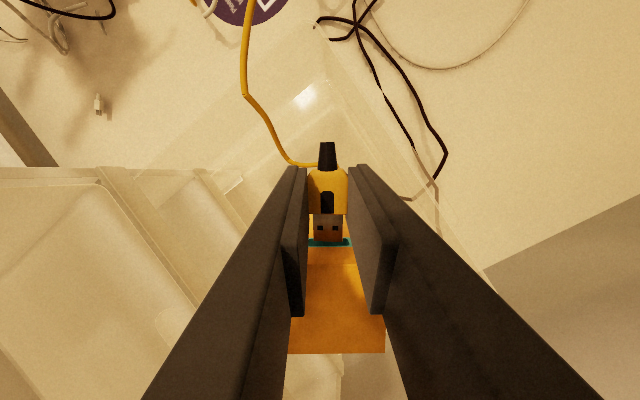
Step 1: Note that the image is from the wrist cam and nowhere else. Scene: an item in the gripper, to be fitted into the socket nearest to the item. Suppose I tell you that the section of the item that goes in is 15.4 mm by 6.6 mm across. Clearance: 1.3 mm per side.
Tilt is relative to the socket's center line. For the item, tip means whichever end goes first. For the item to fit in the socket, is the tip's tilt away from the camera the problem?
Yes
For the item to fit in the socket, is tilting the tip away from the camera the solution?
No
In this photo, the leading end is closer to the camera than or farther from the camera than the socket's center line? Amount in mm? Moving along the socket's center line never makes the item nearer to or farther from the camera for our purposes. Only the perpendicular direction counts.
Closer, 3.4 mm
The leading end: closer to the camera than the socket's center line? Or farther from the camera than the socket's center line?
Closer
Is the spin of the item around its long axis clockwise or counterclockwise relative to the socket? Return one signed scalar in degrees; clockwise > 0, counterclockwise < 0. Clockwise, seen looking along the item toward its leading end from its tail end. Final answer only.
6
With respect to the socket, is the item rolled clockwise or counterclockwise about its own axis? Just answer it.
Clockwise
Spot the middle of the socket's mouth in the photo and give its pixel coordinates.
[328, 241]
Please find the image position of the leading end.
[328, 238]
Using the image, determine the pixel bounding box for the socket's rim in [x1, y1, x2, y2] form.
[307, 238, 350, 246]
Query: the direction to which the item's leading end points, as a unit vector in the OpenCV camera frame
[0.02, 0.95, 0.31]
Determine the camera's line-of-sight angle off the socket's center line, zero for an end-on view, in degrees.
69 deg
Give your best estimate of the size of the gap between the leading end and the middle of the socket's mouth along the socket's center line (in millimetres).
2.6 mm
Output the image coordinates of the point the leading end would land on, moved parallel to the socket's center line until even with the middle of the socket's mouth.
[328, 244]
